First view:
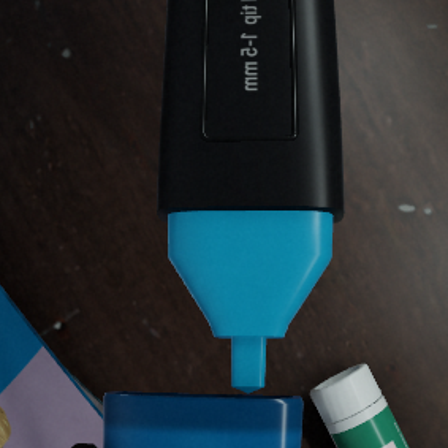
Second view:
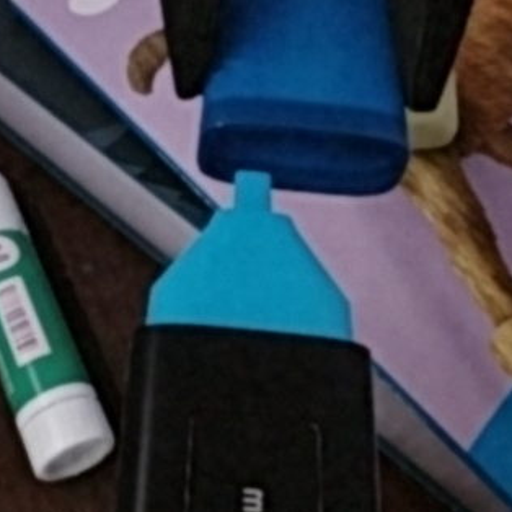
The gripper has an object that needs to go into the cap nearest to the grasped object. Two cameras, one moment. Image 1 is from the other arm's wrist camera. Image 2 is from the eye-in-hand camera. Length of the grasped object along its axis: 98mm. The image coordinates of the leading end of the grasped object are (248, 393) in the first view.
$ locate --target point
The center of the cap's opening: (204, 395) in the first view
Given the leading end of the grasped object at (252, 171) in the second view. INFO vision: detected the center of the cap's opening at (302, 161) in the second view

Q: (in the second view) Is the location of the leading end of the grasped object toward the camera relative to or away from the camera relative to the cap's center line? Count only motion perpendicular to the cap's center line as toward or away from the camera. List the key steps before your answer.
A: The second view: leading end at (252, 171), cap at (302, 161)
The first view: leading end at (248, 393), cap at (204, 395)
Let g be the gap along the axis, d the offset away from the second view's camera, and s the offset to the right in the second view
s ≈ -6.3 mm
In the second view it looks 1.2 mm out along the axis: 0.81 g + 0.59 d + 0.02 s = 1.2
In the first view it looks 0.4 mm out along the axis: 1.0 g + 0.04 d = 0.4
Solving: g = 0.3 mm, d = 1.8 mm
So: Away

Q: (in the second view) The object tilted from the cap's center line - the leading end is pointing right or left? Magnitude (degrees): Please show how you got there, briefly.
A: Leading end at (252, 171)
30 mm back along its center line: (247, 393)
If it were straight, that would be at (247, 392)
The difference has a component of 0.2 px left
At about 9.07 px/mm, that's 0.2 / 9.07 = 0.0 mm
Its rear end leans asin(0.0 / 30) = 0° that way
So: 0 degrees
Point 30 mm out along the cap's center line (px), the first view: (209, 184)
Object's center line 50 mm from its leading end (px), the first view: (251, 61)
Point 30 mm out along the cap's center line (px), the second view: (305, 384)
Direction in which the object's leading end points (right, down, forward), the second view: [0.04, -0.82, 0.58]
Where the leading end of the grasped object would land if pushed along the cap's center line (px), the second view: (253, 169)
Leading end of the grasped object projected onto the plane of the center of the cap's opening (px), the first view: (247, 396)

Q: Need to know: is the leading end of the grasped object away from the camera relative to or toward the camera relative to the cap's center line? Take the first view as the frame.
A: Away

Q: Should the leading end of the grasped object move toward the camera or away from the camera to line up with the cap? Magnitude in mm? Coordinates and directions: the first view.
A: Toward, 2.4 mm
